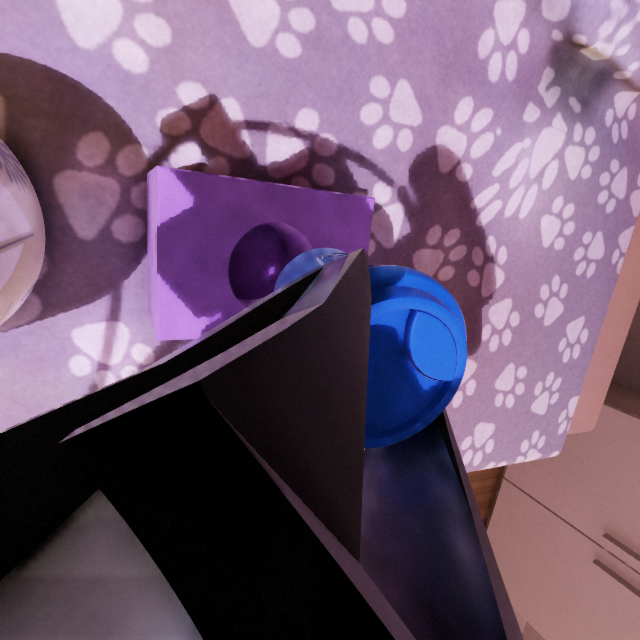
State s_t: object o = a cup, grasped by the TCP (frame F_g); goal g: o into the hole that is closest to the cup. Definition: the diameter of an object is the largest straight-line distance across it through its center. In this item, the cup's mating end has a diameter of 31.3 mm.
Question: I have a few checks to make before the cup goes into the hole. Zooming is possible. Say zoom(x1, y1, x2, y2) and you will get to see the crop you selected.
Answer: zoom(170, 120, 500, 450)
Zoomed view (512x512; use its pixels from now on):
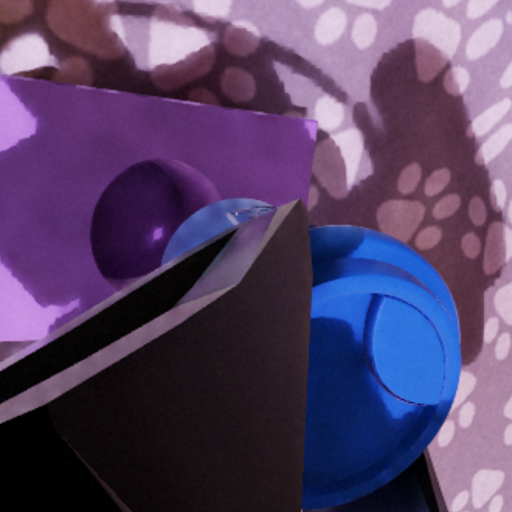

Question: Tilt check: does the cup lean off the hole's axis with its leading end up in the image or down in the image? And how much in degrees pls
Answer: Up, 11 degrees

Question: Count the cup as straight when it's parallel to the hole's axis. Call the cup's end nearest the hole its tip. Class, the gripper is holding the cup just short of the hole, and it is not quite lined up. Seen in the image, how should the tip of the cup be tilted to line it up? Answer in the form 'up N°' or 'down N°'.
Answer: down 11°

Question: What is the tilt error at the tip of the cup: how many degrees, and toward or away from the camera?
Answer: 5° away from the camera

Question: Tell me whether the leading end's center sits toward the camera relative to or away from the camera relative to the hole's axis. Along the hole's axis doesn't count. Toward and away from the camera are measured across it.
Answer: Away

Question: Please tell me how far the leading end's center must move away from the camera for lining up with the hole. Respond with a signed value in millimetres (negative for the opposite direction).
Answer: -2
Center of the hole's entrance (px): (162, 233)
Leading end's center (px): (232, 269)
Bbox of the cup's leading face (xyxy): [158, 195, 301, 336]
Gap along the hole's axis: 33 mm
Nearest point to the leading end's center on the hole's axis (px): (226, 261)
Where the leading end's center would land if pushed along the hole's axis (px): (167, 240)
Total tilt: 12 degrees
